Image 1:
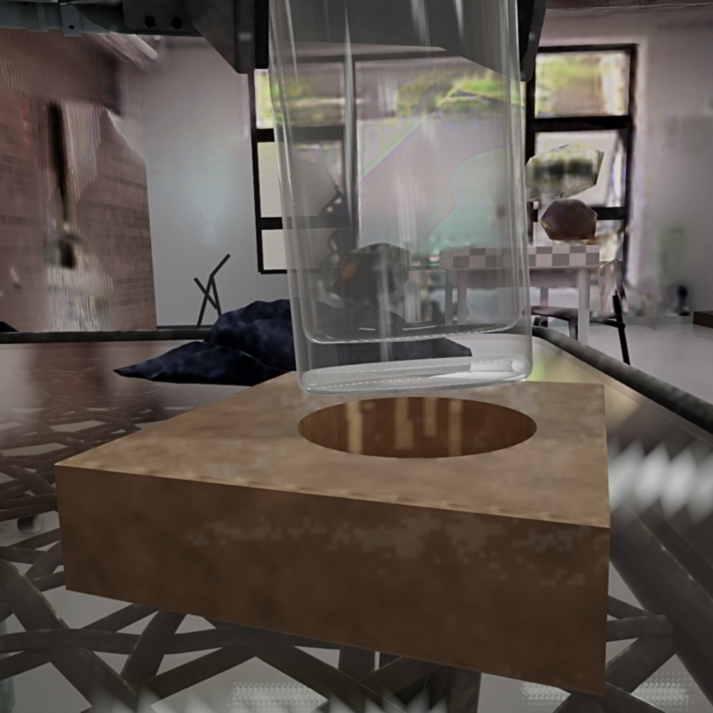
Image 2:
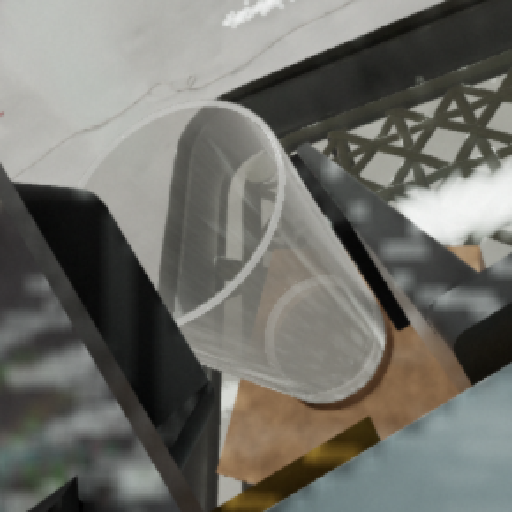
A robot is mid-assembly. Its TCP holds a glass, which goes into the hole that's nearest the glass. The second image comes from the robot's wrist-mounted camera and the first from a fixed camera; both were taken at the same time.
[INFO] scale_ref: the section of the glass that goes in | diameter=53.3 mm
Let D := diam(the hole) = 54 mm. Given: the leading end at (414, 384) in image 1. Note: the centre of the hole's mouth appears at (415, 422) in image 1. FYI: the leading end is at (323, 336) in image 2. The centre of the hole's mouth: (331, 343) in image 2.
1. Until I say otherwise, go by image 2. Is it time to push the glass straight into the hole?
No. Tilt the glass's tail end 4 deg to the left and 7 deg toward the top of the picture, pivoting on its leading end. Then slide it straight in.
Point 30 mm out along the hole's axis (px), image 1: (413, 291)
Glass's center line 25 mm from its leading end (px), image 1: (406, 275)
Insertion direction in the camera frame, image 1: [0.02, 0.99, 0.15]
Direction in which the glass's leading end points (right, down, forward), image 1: [0.07, 1.00, 0.02]
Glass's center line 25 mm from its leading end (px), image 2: (304, 320)
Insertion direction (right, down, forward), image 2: [0.42, 0.56, 0.71]
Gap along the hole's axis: 9 mm
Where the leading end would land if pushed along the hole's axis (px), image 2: (331, 343)
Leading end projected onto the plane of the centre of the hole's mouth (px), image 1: (414, 422)
